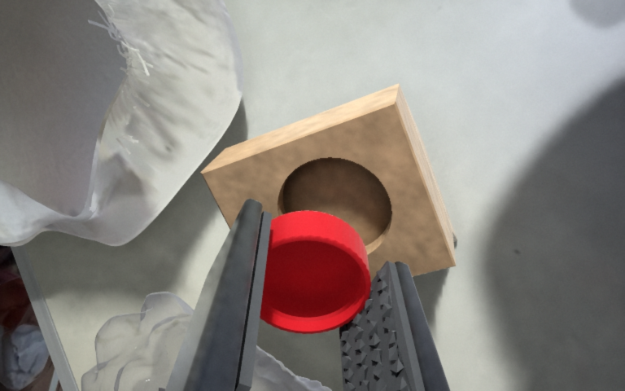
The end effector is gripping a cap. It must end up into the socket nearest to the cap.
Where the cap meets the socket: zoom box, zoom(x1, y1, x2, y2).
zoom(180, 60, 460, 340)
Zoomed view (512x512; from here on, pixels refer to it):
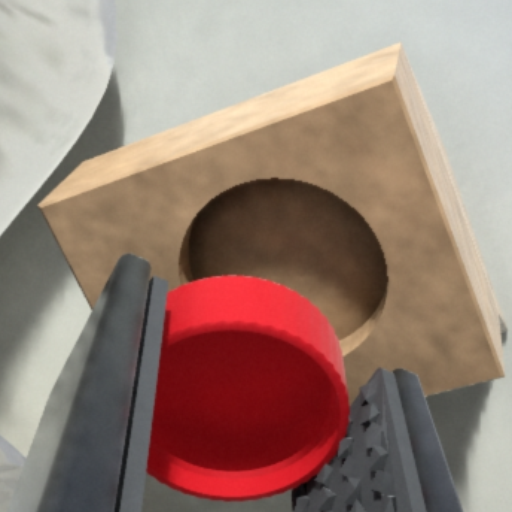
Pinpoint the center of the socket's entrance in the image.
(281, 278)
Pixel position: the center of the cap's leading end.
(233, 363)
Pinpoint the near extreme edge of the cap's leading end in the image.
(266, 275)
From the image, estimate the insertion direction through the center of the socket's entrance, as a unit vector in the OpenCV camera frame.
[0.19, -0.41, 0.89]
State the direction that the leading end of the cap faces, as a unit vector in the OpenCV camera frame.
[0.00, -0.51, 0.86]
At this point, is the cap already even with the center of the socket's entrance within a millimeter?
no
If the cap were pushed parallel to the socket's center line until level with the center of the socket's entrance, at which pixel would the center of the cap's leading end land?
(270, 266)
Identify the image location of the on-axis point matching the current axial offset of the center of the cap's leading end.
(245, 377)
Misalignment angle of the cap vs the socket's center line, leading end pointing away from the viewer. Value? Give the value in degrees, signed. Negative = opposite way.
-3
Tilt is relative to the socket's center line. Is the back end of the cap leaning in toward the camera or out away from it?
away
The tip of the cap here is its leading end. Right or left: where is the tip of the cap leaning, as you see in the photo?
left
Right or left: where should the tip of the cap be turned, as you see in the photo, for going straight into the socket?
right
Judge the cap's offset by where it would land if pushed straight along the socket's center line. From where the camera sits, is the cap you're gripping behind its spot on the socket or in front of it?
In front
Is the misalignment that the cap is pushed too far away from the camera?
No
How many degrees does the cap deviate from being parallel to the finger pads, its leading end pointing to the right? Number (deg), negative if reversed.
0
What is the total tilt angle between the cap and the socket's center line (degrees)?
13°
